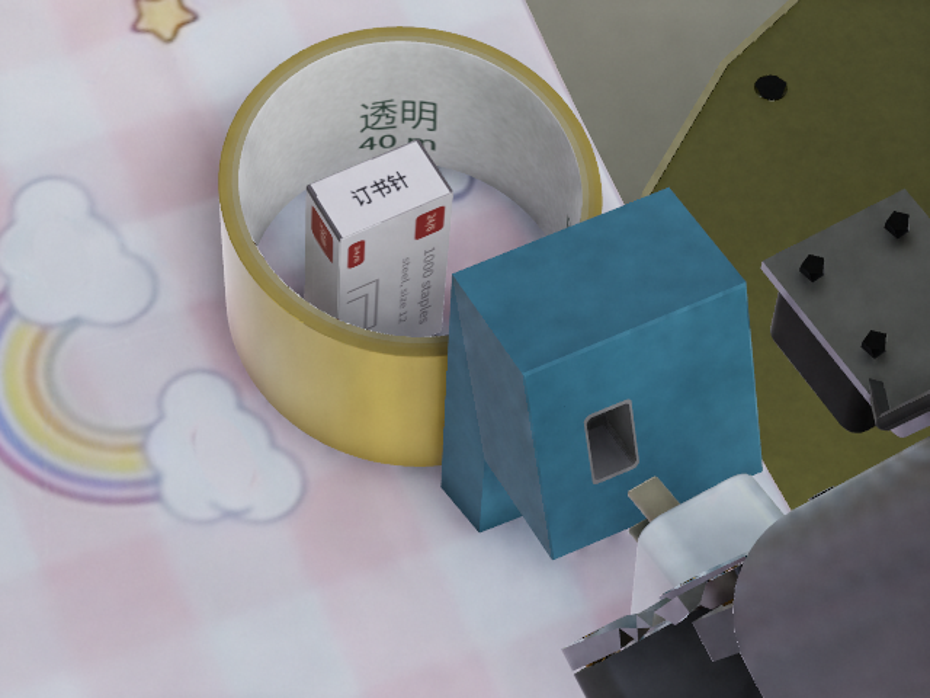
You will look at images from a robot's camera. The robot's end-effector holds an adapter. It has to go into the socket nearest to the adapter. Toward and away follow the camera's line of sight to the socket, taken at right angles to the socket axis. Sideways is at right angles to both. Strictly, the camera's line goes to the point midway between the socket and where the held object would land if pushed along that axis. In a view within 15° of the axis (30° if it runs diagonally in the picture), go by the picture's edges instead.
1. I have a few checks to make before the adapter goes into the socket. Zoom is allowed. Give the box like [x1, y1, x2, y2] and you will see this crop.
[530, 340, 790, 600]
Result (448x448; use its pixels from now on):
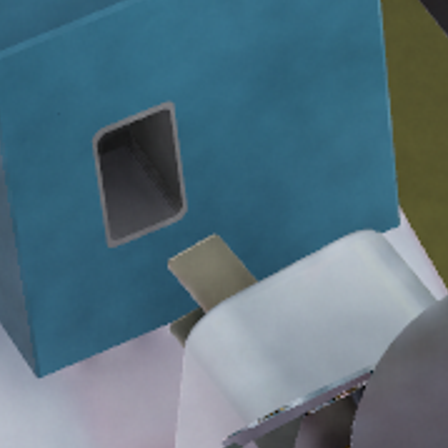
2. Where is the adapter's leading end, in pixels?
(190, 278)
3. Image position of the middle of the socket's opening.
(140, 175)
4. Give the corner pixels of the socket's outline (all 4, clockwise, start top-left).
(95, 137), (170, 106), (183, 212), (110, 243)
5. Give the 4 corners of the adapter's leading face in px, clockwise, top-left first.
(164, 258), (216, 229), (214, 298), (163, 327)
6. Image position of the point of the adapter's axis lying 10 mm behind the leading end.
(240, 342)
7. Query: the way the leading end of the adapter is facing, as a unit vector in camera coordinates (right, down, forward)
[-0.53, -0.69, 0.50]
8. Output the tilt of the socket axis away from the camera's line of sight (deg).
49 deg
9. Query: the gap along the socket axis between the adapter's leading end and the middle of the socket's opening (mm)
12.4 mm
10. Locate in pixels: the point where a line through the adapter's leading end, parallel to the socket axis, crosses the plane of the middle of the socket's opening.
(141, 210)
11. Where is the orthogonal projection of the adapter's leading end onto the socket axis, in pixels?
(189, 243)
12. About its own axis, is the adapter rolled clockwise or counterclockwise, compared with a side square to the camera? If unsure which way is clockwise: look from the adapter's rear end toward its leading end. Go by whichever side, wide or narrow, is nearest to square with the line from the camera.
clockwise
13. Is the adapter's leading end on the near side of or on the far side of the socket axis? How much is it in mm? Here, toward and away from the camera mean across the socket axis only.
far side, 5.1 mm
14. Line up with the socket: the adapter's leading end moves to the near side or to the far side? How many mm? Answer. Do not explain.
near side, 5.1 mm
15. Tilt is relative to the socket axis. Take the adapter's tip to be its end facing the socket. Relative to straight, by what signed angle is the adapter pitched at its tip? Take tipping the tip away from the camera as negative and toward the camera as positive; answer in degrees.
+14°
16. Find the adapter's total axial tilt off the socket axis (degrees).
15 deg
